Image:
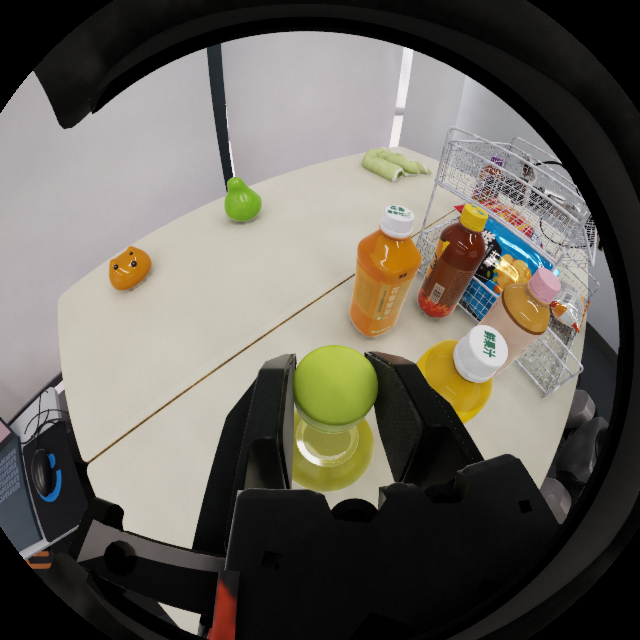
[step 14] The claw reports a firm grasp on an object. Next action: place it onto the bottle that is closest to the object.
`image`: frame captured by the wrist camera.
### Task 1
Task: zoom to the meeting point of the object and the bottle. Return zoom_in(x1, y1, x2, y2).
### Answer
zoom_in(240, 320, 410, 490)
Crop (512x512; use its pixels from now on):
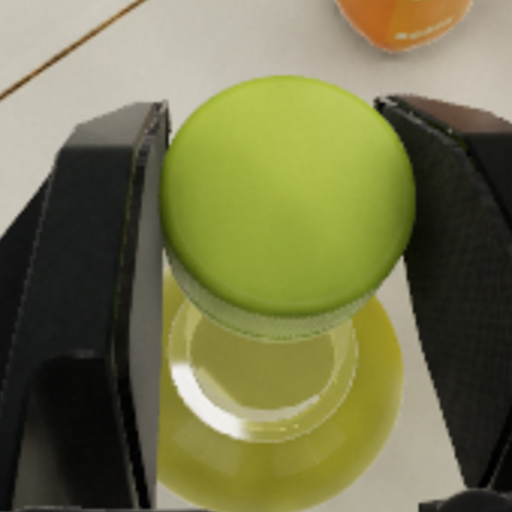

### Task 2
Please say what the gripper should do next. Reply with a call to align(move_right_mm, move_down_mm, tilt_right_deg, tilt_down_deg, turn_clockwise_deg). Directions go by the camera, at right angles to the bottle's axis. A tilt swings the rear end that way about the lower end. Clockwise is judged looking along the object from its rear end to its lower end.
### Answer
align(-0.6, 9.2, -1, -3, 0)
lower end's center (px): (277, 232)
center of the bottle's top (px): (267, 330)
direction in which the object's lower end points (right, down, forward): [-0.03, 0.54, 0.84]

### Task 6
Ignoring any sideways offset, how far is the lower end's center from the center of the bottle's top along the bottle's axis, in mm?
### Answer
Unclear when looking along the axis: probably 15 to 28 mm. A look from the side would settle it.
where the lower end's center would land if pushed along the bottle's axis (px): (271, 271)
